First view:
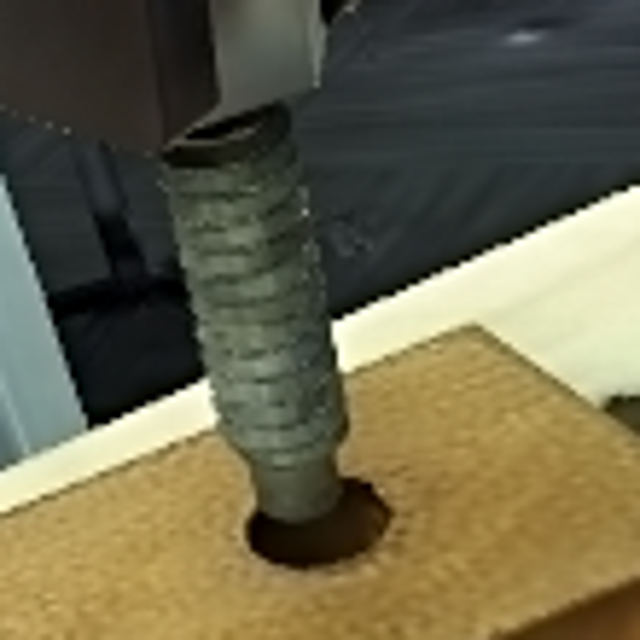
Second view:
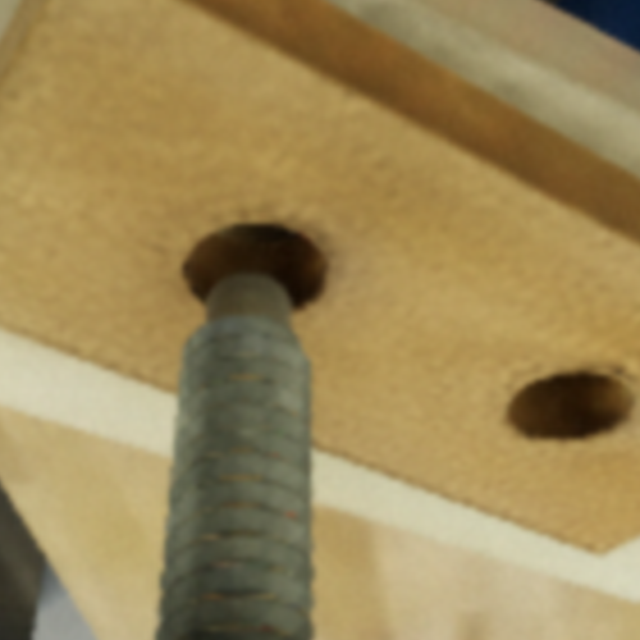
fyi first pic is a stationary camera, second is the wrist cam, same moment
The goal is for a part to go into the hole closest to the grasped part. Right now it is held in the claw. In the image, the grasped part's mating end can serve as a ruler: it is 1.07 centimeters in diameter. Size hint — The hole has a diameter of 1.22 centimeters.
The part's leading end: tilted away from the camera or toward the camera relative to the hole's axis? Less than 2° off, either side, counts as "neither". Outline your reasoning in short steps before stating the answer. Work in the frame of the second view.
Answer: If it were straight, the part would be seen about 50° from end-on
It's seen about 44° from end-on
Its back end leans 50 - 44 = 6° toward the camera, so its leading end points away from the camera
Answer: Away
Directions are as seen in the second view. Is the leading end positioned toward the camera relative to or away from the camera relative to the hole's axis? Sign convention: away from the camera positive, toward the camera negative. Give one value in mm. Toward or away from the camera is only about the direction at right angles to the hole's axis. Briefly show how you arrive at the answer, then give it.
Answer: The second view: leading end at (249, 300), hole at (257, 274)
The first view: leading end at (298, 497), hole at (316, 520)
Let g be the gap along the axis, d the offset away from the second view's camera, and s the offset to the right in the second view
s ≈ -0.6 mm
In the second view it looks 2.3 mm out along the axis: 0.76 g + 0.66 d = 2.3
In the first view it looks -0.9 mm across the axis (right is positive): -0.71 d - 0.7 s = -0.9
Solving: g = 1.4 mm, d = 1.9 mm
Answer: 1.9
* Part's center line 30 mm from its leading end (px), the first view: (235, 197)
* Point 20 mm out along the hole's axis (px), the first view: (254, 318)
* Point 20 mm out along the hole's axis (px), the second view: (247, 470)
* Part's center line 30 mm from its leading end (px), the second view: (236, 593)
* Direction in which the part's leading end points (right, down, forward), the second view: [0.04, -0.75, 0.66]
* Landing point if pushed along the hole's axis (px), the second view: (249, 287)
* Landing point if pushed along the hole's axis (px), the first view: (303, 511)
